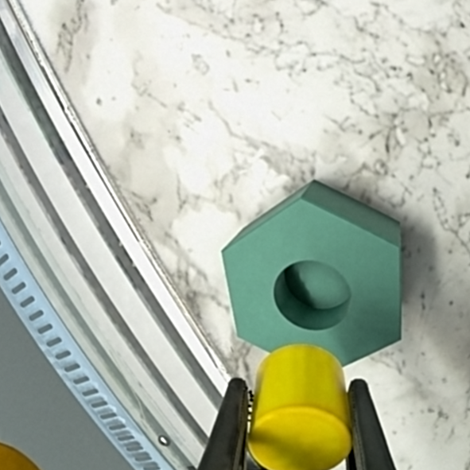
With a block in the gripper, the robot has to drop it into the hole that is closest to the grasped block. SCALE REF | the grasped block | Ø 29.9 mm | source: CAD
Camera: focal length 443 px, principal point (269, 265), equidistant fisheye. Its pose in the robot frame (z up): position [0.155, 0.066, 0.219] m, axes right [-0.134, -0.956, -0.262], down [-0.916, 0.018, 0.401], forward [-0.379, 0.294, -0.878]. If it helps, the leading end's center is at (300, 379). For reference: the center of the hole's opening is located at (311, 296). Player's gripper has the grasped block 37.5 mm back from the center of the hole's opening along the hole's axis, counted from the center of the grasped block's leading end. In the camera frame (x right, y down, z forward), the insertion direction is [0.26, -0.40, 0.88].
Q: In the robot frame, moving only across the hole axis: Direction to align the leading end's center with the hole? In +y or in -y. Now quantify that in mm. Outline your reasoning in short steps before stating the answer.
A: Move right ≈ -6.2 mm, along [-0.38, -0.93, 0.00]
Move away from the camera ≈ -10.3 mm, along [-0.93, 0.38, 0.00]
y: -6.2 × -0.93 + -10.3 × 0.38 = 1.9 mm
=> +y, 1.9 mm
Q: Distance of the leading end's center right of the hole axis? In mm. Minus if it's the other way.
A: 6.2
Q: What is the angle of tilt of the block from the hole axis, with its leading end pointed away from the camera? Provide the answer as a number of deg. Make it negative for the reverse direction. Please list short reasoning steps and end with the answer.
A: Leading end at (300, 379)
30 mm back along its center line: (300, 443)
If it were straight, that would be at (278, 442)
The difference has a component of 4.2 px towards the camera
At about 2.29 px/mm, that's 4.2 / 2.29 = 1.8 mm
Its tail end leans asin(1.8 / 30) = 3° that way, so its leading end points away from the camera
=> 3
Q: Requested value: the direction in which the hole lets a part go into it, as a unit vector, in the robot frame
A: [0.00, 0.00, -1.00]
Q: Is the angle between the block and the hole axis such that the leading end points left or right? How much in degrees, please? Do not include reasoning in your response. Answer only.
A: left, 12°
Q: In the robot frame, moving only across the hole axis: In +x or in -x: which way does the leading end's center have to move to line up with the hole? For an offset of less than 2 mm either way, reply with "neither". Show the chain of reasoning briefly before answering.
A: Move right ≈ -6.2 mm, along [-0.38, -0.93, 0.00]
Move away from the camera ≈ -10.3 mm, along [-0.93, 0.38, 0.00]
x: -6.2 × -0.38 + -10.3 × -0.93 = 11.9 mm
=> +x
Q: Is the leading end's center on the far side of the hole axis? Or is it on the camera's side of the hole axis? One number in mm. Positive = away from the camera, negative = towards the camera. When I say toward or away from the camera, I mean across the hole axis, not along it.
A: 10.3
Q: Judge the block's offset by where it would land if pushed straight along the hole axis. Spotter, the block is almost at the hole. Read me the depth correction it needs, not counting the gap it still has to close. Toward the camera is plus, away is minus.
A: +10.3 mm
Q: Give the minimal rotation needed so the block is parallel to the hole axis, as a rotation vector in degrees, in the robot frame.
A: [-12, 1, 0]
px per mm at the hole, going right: 2.5
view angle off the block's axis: 39°
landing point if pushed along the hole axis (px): (319, 322)
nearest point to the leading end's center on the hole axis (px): (290, 350)
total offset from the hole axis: 12.0 mm
